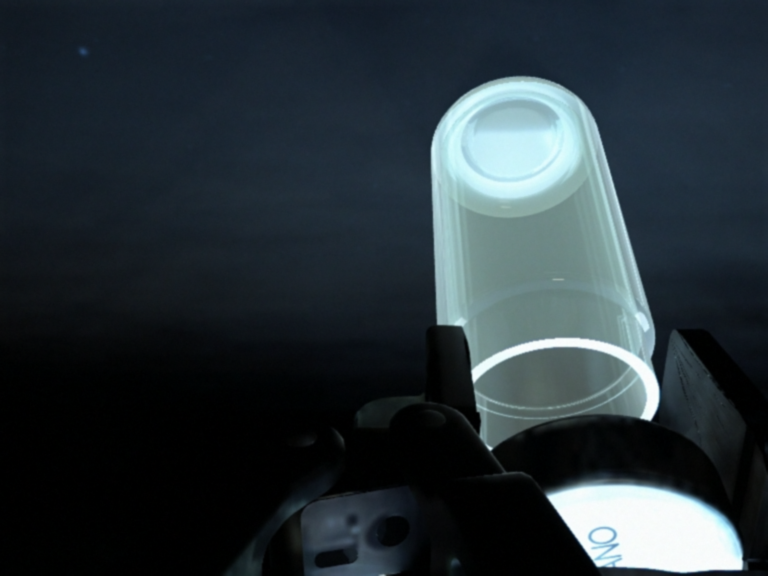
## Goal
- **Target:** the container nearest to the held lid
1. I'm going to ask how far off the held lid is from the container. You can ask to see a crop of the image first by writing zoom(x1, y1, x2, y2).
zoom(300, 136, 740, 576)
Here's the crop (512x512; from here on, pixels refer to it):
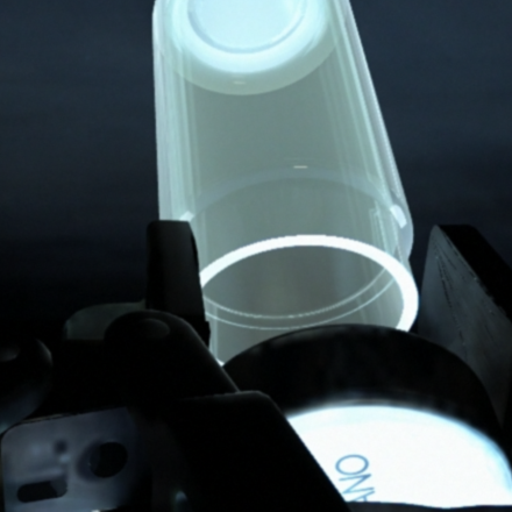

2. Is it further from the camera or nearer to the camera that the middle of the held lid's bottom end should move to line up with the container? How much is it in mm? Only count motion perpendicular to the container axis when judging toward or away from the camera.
0.0 mm

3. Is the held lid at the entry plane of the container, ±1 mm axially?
no
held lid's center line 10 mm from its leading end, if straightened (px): (344, 497)
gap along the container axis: 21.9 mm
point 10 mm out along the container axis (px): (303, 367)
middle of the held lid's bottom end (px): (333, 433)
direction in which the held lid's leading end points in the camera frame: [0.03, -0.57, 0.82]

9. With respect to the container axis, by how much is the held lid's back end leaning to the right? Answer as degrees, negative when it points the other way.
+2

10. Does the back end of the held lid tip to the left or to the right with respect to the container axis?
right
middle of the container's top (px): (295, 316)
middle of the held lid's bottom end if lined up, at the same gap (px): (313, 435)
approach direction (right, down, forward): [0.02, -0.69, 0.72]
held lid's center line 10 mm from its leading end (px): (345, 491)

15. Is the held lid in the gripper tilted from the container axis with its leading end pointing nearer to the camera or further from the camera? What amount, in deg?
further, 9°

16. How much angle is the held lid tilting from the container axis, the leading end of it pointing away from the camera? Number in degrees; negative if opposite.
+9
